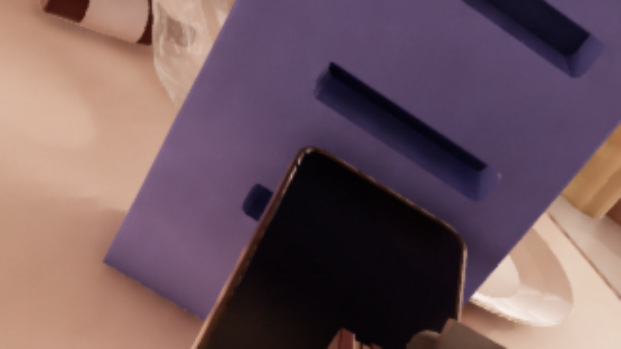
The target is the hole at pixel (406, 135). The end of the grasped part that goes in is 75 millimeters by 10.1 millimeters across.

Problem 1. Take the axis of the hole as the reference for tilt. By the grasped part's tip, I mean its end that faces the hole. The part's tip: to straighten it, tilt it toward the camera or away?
Away, by 6°.
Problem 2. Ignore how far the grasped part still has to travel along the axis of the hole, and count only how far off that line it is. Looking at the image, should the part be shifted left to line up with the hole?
No
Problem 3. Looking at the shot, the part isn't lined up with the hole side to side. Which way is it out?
Left
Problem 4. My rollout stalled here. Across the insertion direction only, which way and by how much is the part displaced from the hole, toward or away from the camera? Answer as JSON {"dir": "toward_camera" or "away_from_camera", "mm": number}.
{"dir": "away_from_camera", "mm": 21.8}
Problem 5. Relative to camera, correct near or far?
Near
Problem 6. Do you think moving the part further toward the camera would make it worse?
No
